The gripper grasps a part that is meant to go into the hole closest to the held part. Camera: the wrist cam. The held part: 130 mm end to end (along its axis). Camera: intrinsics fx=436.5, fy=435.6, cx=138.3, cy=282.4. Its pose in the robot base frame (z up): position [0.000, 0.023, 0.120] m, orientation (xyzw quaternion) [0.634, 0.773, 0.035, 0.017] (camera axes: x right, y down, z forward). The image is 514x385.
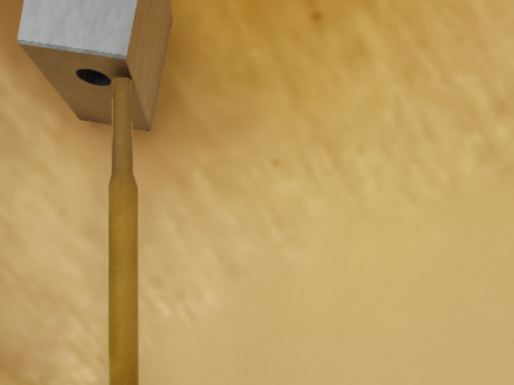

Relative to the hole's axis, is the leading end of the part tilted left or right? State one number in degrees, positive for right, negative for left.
-12.1

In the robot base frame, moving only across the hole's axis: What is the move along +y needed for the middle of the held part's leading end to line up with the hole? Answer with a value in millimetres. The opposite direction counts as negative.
-5.8

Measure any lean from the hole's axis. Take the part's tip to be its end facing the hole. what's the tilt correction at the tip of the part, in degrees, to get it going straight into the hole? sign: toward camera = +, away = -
-4.6°

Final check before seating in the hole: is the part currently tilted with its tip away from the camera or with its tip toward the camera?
It is tilted with its tip 4.6° toward the camera.

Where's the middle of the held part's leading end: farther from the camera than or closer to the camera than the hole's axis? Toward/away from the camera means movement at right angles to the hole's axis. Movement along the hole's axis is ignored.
closer

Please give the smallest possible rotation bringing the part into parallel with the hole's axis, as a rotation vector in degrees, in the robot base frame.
[0, -6, -11]

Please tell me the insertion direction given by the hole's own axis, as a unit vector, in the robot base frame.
[-1.00, 0.00, 0.00]

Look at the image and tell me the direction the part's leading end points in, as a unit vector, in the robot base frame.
[-0.97, -0.20, 0.10]
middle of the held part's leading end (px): (121,80)
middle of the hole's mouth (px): (93,77)
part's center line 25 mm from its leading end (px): (122,215)
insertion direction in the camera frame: [0.20, -0.98, -0.07]
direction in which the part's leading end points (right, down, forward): [0.00, -0.98, -0.18]
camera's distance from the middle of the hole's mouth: 9.4 cm
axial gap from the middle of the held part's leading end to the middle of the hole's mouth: 0.7 mm
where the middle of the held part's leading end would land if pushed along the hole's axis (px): (122,76)
